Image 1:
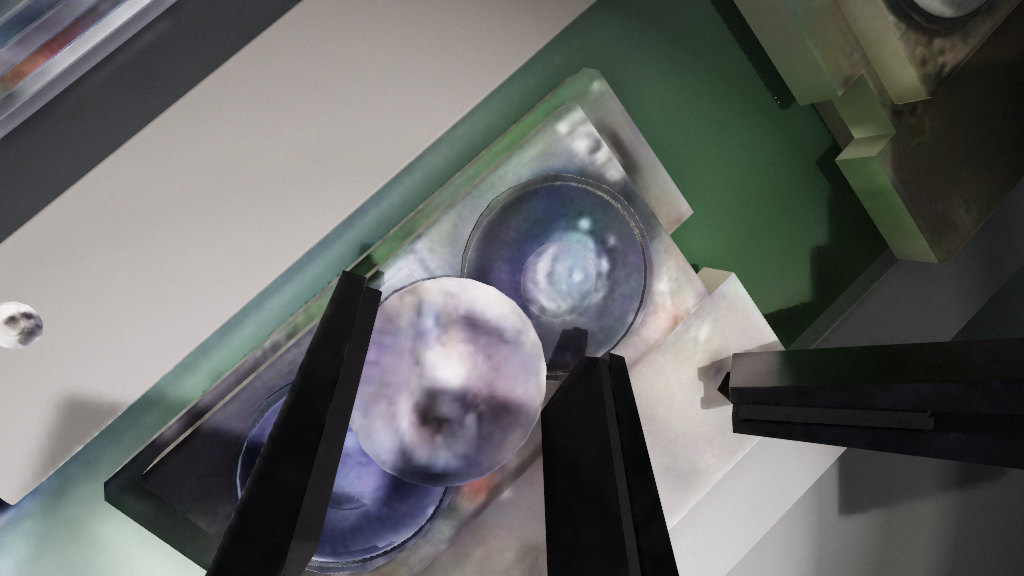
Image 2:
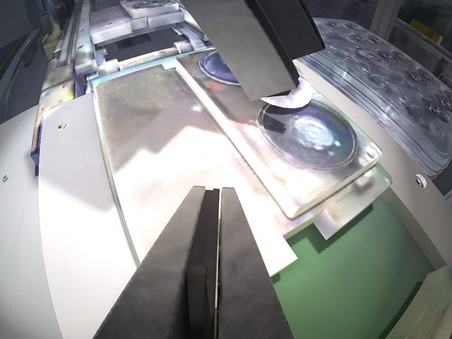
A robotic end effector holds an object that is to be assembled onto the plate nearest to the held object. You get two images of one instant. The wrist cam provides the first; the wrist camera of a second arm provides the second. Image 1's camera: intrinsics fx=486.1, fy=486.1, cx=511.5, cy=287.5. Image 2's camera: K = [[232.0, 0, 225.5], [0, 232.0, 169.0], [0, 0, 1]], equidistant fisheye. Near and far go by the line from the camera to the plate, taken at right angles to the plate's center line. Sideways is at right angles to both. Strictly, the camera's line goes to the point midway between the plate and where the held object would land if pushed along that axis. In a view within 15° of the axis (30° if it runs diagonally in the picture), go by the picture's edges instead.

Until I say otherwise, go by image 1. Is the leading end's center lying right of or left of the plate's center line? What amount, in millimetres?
1.9 mm left

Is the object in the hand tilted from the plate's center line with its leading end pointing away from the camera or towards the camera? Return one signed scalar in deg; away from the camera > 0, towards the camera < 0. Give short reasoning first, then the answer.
Leading end at [452, 380]
10 mm back along its center line: [465, 385]
If it were straight, that would be at [459, 397]
The difference has a component of 7.4 px towards the camera
At about 4.68 px/mm, that's 7.4 / 4.68 = 1.6 mm
Its rear end leans asin(1.6 / 10) = 9° that way, so its leading end points away from the camera
Final answer: 9

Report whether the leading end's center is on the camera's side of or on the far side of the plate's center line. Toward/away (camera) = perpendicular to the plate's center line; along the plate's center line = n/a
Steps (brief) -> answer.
Image 1: leading end at [452, 380], plate at [460, 377]
Image 2: leading end at [274, 76], plate at [268, 90]
Let g be the gap along the axis, d the offset away from image 1's camera, and s the offset to the right in image 1
s ≈ -1.9 mm
In image 1 it looks -0.2 mm out along the axis: 0.36 g + 0.93 d + 0.02 s = -0.2
In image 2 it looks 8.2 mm out along the axis: 0.84 g - 0.22 d - 0.49 s = 8.2
Solving: g = 7.8 mm, d = -3.2 mm
Final answer: camera's side

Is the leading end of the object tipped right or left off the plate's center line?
left

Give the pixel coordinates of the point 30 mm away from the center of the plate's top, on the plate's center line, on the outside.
[487, 433]

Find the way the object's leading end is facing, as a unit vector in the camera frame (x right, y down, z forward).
[-0.37, 0.07, 0.93]

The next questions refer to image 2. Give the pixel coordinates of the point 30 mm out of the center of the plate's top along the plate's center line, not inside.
[277, 39]

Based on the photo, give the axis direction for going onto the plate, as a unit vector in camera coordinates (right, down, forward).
[-0.05, 0.60, 0.80]

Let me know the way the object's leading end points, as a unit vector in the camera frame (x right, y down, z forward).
[-0.23, 0.44, 0.87]

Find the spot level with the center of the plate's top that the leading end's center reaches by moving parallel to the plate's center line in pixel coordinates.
[272, 88]

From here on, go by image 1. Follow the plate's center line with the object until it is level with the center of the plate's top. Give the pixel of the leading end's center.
[447, 368]

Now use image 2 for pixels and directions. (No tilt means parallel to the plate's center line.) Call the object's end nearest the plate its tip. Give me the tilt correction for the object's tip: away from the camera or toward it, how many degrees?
Toward the camera, 7°
